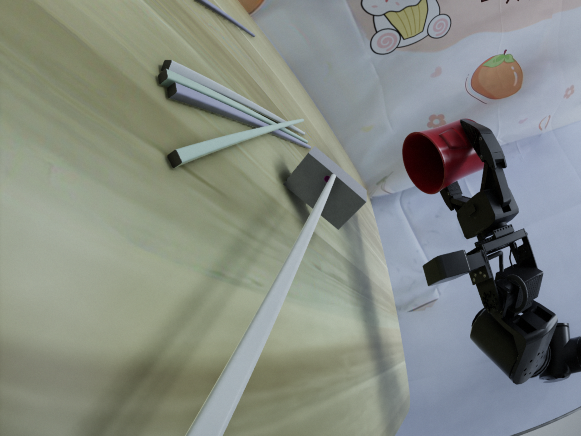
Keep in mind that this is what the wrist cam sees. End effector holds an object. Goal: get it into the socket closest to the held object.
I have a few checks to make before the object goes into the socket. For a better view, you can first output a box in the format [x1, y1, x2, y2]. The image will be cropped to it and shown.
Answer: [290, 150, 390, 250]
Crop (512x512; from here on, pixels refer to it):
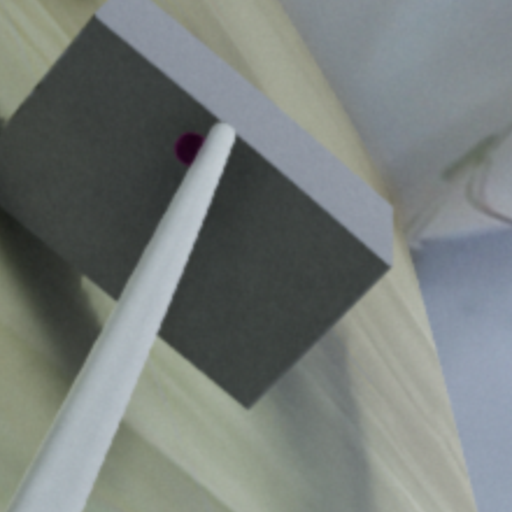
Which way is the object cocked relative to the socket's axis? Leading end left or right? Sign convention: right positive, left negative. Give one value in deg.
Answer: 1
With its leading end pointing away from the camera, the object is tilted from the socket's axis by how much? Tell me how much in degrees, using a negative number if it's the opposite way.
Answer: 0
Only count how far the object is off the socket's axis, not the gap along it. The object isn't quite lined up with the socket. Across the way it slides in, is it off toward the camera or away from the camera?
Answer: toward
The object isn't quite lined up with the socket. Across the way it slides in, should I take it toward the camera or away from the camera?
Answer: away
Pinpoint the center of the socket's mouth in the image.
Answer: (192, 149)
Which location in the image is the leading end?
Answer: (223, 133)
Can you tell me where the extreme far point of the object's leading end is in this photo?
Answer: (218, 144)
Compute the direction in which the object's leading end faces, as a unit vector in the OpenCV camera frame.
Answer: [0.27, -0.41, 0.87]
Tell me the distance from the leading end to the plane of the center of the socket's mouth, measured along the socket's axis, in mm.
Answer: 6.1
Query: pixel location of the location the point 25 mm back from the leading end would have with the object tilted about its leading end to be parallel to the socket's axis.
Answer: (204, 181)
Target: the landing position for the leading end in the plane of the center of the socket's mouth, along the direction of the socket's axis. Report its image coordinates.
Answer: (227, 122)
